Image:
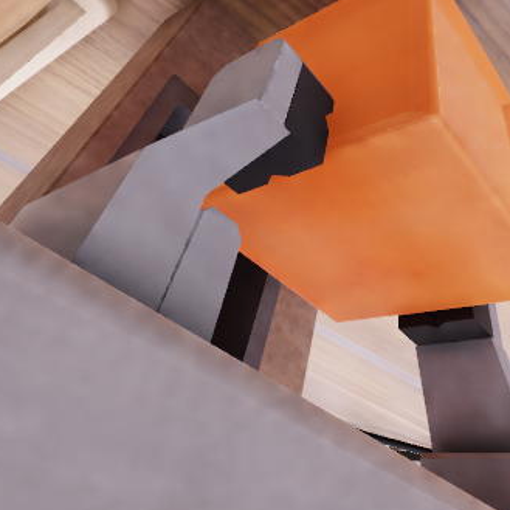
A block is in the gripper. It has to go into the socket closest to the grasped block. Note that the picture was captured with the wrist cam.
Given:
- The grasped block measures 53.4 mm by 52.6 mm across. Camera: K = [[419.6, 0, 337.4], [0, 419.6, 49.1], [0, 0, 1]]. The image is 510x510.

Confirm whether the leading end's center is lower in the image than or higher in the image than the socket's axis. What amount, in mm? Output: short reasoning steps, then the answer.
Leading end at (292, 172), socket at (206, 230)
Gap along the axis ≈ 30.8 mm
Pushed straight in, it lands at (214, 196)
Its miss has a component of 29.9 px up in the image
Scale that way ≈ 3.6 px/mm
Offset = 29.9 / 3.6 = 8.3 mm
Answer: 8.3 mm higher
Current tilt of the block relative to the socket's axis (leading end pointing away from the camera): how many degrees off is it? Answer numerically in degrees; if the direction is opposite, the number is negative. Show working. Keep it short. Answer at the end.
If it were straight, the block would be seen about 51° from end-on
It's seen about 53° from end-on
Its tail end leans 53 - 51 = 2° farther from the camera, so its leading end points closer to the camera
Answer: -2
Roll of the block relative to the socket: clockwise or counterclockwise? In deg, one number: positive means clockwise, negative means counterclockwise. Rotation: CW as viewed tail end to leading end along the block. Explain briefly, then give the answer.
Across its leading end, its midline runs from (224, 108) to (348, 224)
Matched to the socket, that would run from (224, 107) to (348, 225)
So it's rolled about 1° counterclockwise
Answer: -1
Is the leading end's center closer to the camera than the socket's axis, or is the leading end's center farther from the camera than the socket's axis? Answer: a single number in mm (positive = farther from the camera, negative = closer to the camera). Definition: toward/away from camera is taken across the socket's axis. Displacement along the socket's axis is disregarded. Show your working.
Leading end at (292, 172), socket at (206, 230)
Gap along the axis ≈ 30.8 mm
Pushed straight in, it lands at (214, 196)
Its miss has a component of 14.4 px farther from the camera
Scale that way ≈ 2.8 px/mm
Offset = 14.4 / 2.8 = 5.1 mm
Answer: 5.1
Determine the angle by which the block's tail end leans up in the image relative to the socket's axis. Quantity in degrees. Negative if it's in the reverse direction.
1
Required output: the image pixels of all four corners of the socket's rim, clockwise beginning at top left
(179, 101), (289, 199), (236, 381), (59, 283)
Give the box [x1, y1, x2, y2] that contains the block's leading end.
[175, 43, 357, 325]
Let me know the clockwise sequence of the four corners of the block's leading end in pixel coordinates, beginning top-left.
(256, 43), (357, 153), (335, 325), (175, 207)
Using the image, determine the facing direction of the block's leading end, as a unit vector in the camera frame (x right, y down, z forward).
[-0.81, 0.39, 0.43]
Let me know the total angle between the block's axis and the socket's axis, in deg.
2
